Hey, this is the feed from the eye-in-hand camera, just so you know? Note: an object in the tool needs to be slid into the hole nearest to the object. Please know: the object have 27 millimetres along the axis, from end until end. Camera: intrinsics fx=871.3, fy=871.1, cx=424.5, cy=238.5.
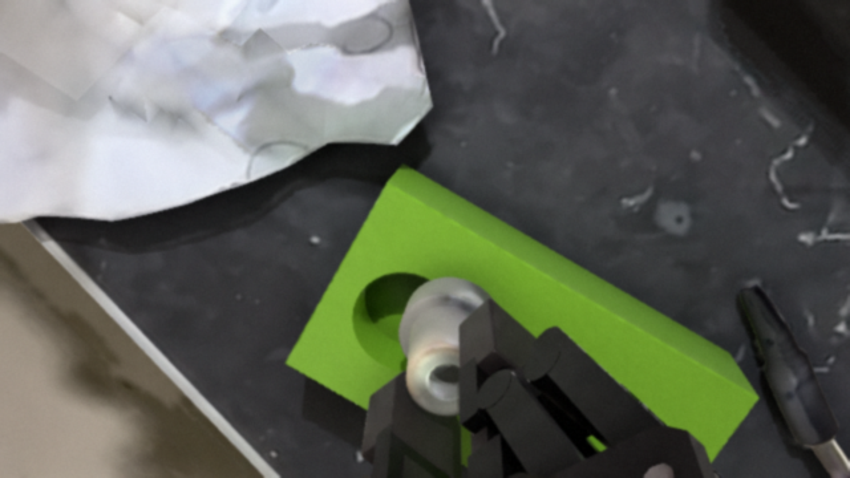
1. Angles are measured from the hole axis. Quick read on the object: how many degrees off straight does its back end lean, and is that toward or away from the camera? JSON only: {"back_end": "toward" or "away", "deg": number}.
{"back_end": "away", "deg": 8}

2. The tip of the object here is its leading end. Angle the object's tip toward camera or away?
away

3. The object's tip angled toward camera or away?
toward

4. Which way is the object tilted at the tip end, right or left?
Right

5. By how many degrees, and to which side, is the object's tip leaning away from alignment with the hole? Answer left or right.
2 degrees, right

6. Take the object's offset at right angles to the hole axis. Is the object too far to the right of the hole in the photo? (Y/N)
Y

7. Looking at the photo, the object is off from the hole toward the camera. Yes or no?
Yes

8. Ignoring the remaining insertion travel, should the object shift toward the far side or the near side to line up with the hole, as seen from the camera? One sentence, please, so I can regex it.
It should shift toward the far side.

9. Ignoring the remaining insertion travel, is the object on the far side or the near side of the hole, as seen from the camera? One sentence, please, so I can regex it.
It is on the near side.
